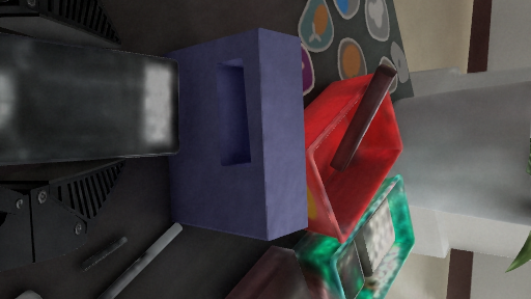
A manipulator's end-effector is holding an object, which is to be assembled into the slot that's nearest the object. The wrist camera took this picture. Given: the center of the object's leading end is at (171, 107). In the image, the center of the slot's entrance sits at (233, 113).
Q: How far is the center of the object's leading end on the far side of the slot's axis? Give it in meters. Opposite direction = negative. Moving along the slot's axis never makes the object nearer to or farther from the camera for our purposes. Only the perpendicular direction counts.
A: +0.0332
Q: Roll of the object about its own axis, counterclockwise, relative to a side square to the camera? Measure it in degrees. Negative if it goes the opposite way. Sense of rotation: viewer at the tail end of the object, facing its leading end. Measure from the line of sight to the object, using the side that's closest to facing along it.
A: +1
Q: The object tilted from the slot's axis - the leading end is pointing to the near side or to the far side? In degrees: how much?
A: 0 degrees
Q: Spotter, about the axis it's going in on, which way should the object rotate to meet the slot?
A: Counterclockwise
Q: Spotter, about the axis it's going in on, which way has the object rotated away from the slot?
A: Clockwise
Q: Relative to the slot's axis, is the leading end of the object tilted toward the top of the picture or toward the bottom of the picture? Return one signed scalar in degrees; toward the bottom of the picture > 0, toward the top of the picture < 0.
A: +1
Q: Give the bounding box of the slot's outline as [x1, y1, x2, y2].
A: [216, 59, 251, 167]
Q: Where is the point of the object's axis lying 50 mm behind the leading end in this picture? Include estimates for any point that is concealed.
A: (86, 103)
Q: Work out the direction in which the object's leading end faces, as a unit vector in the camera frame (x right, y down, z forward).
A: [0.66, -0.04, 0.75]
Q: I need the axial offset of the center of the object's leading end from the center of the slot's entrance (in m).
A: 0.0171 m
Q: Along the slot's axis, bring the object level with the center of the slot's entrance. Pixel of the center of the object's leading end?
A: (195, 107)
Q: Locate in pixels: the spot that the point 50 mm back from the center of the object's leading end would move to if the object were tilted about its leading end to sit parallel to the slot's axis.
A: (86, 105)
